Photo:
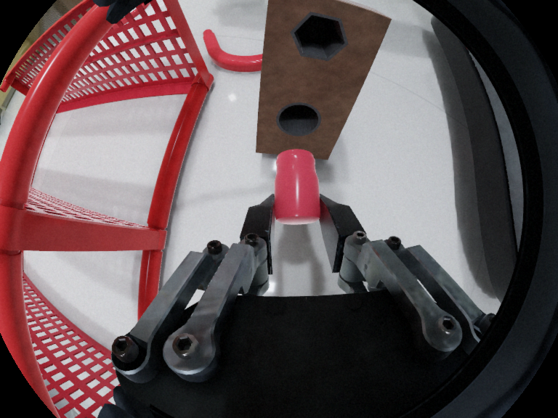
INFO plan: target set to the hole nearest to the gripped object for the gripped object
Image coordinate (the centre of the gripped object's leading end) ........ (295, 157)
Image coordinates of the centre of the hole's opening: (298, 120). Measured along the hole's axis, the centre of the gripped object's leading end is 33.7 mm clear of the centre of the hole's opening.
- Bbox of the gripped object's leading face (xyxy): [276, 149, 313, 164]
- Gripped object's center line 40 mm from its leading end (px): (298, 218)
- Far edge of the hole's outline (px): (299, 134)
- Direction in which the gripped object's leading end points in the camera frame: [-0.02, -0.98, 0.21]
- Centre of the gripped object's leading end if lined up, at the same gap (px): (300, 154)
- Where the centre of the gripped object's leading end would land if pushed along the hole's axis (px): (293, 123)
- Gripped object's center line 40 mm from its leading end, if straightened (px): (296, 213)
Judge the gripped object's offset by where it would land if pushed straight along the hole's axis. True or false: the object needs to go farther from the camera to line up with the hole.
False
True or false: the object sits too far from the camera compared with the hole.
True
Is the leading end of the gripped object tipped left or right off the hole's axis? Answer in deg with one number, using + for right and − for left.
-1
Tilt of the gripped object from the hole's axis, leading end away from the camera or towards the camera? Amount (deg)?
Towards, 14°
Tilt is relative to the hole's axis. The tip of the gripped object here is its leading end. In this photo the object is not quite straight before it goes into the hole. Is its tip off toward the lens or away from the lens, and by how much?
Toward the lens, 14°
